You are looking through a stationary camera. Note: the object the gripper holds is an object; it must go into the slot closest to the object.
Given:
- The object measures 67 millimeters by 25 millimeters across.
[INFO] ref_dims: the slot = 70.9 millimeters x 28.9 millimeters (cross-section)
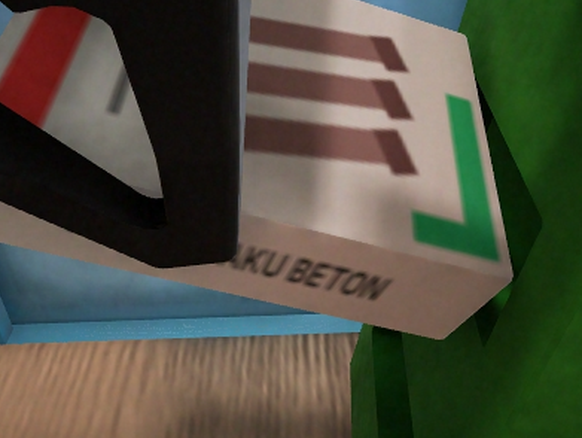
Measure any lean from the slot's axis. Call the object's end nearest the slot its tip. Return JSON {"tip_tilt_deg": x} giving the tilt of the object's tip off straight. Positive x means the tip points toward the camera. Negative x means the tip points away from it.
{"tip_tilt_deg": -9.0}

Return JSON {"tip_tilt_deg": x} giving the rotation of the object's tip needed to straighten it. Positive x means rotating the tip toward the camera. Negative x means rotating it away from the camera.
{"tip_tilt_deg": 9.0}

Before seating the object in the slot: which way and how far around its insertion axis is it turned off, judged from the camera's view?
clockwise 16.9°

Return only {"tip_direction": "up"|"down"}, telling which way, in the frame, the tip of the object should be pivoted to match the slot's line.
{"tip_direction": "up"}

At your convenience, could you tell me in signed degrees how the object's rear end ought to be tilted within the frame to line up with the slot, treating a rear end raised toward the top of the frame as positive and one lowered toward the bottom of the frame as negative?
-4.9°

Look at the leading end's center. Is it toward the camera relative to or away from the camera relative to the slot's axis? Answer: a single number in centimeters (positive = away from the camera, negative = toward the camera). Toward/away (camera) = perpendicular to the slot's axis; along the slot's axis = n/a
-0.03

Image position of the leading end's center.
(456, 173)

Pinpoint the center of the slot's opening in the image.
(472, 178)

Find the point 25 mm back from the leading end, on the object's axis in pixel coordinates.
(348, 143)

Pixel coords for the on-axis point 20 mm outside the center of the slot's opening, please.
(381, 161)

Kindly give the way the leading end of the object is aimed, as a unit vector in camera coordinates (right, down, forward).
[0.95, 0.25, 0.19]

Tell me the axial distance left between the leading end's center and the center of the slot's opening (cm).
0.37

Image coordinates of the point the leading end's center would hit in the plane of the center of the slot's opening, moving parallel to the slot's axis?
(473, 176)

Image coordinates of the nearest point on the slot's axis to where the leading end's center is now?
(456, 175)

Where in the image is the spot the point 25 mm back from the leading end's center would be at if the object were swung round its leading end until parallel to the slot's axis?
(342, 153)
